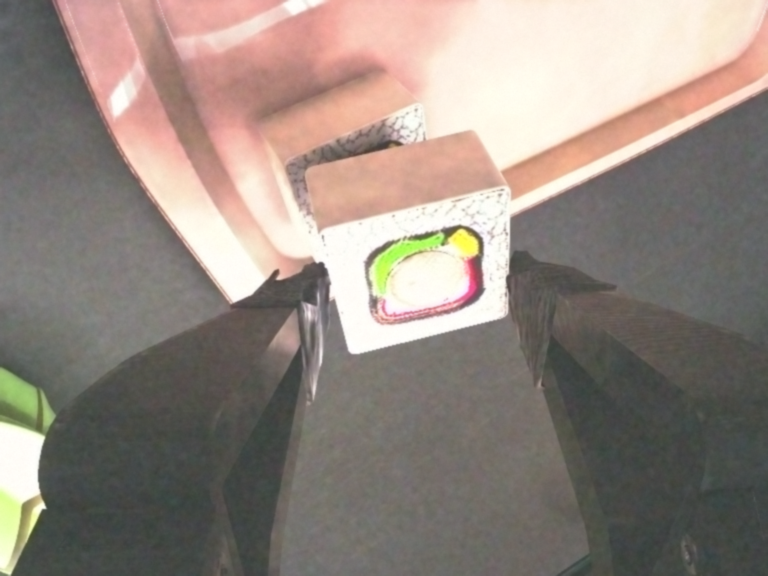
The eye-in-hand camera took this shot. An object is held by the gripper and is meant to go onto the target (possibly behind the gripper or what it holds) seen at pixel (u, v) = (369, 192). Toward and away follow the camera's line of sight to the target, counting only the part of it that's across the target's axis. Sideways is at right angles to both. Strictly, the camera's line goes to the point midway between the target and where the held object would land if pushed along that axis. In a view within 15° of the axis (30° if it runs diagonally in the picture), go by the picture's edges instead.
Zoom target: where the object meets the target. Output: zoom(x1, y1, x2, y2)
zoom(90, 0, 520, 430)
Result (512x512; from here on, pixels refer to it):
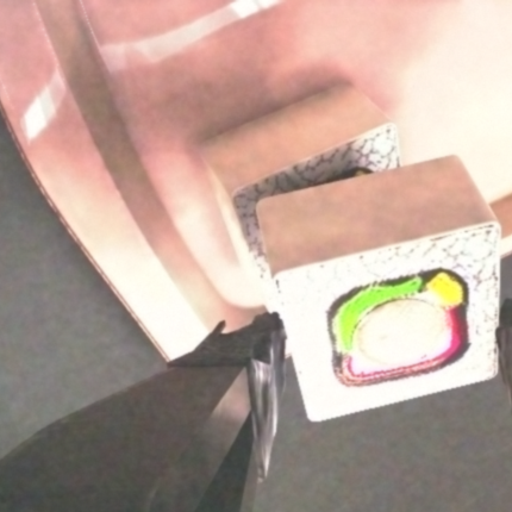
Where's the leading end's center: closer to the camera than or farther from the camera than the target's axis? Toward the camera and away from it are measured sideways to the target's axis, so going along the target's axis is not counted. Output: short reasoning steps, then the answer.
Leading end at (368, 256), target at (332, 229)
Gap along the axis ≈ 19.2 mm
Pushed straight on, it lands at (326, 205)
Its miss has a component of 22.8 px closer to the camera
Scale that way ≈ 3.63 px/mm
Offset = 22.8 / 3.63 = 6.3 mm
So: Closer
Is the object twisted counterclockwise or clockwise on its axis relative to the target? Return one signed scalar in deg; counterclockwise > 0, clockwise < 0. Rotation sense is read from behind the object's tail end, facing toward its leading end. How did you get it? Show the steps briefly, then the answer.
Across its leading end, its midline runs from (273, 279) to (462, 234)
Matched to the target, that would run from (274, 283) to (461, 230)
So it's rolled about 3° clockwise
So: -3
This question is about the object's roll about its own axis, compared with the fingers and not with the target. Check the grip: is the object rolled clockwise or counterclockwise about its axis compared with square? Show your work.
Across its leading end, its midline runs from (273, 279) to (462, 234)
Square in the fingers, that would run from (272, 271) to (461, 242)
So it's rolled about 6° counterclockwise
So: Counterclockwise
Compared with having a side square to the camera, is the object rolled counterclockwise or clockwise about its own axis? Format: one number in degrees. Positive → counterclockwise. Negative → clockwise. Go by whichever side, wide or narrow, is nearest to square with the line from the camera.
-10
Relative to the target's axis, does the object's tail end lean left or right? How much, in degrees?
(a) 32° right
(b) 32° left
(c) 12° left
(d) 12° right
c
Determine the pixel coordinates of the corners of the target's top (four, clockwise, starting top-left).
(228, 193), (398, 119), (418, 258), (275, 325)
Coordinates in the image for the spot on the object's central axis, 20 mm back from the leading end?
(395, 327)
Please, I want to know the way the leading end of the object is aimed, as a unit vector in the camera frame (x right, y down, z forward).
[-0.21, -0.69, 0.69]
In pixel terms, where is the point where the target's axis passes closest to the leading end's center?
(374, 281)
